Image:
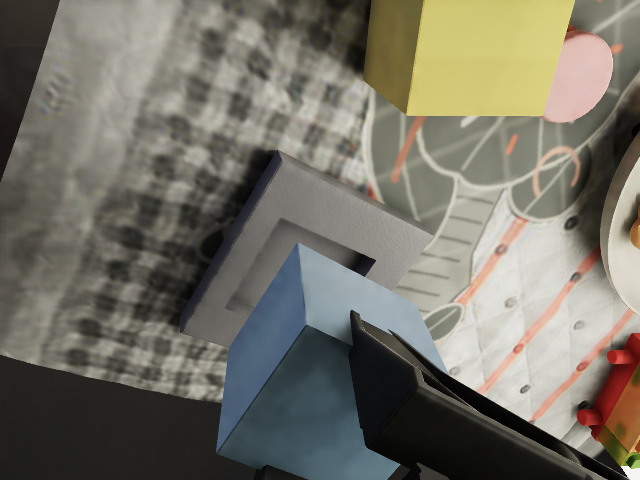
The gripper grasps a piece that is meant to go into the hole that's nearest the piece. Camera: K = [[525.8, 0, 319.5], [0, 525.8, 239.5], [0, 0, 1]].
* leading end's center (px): (322, 325)
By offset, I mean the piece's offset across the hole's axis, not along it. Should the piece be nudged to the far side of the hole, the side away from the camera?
Yes
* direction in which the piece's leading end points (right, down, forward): [-0.08, -0.42, 0.91]
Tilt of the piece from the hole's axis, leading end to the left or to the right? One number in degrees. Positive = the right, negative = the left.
6
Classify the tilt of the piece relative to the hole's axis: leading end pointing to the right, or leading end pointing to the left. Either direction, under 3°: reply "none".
right
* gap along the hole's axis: 54 mm
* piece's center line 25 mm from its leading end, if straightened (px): (336, 365)
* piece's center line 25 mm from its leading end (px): (327, 361)
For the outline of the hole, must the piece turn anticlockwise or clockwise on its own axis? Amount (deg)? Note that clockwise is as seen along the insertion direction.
0°
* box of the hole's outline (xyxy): [223, 217, 376, 341]
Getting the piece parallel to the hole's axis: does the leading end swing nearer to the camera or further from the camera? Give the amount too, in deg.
7° nearer
